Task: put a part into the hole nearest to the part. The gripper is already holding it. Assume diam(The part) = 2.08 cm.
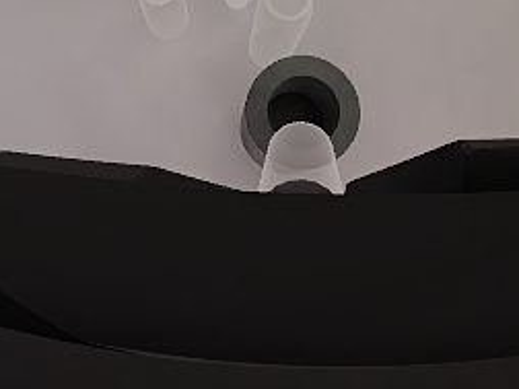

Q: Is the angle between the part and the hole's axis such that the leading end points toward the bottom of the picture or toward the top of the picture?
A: Up
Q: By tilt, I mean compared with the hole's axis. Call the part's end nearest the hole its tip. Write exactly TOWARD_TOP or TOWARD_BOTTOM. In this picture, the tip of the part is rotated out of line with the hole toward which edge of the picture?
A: TOWARD_TOP
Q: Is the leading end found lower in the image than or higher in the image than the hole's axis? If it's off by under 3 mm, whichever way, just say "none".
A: Lower
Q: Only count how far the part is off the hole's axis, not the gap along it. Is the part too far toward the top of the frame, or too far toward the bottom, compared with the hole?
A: Too far toward the bottom
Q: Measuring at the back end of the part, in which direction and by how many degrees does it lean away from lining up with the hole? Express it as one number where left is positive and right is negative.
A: +8°
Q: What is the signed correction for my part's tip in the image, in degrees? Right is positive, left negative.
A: -8°
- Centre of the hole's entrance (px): (304, 111)
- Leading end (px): (300, 152)
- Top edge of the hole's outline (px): (303, 75)
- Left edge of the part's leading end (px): (267, 151)
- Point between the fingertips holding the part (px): (299, 218)
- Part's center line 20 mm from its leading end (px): (300, 170)
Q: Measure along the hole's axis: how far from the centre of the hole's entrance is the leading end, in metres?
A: Unclear when looking along the axis: probably 0.000 to 0.007 m. A side view would settle it.
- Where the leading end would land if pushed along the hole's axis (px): (298, 153)
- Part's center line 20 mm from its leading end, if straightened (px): (310, 147)
